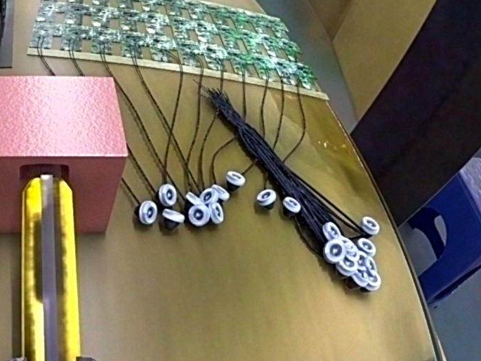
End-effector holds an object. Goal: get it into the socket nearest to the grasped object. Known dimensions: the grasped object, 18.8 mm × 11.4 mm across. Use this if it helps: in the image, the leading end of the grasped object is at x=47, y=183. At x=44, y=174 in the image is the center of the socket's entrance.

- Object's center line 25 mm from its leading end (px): x=48, y=241
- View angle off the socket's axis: 53°
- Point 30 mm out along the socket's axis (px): x=45, y=238
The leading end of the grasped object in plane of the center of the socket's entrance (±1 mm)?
No
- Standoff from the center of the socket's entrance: 8.0 mm
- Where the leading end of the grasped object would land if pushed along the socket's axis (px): x=46, y=167
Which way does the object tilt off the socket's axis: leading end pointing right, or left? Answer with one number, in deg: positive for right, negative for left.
0
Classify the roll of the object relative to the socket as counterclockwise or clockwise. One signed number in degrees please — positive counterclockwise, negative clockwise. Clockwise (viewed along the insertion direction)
2
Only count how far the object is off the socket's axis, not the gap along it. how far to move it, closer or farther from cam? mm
farther, 5.0 mm
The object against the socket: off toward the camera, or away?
toward the camera
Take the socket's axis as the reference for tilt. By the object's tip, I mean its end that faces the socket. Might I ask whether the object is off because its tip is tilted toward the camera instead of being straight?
Yes
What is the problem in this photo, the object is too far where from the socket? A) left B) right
B
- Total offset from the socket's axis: 5.1 mm
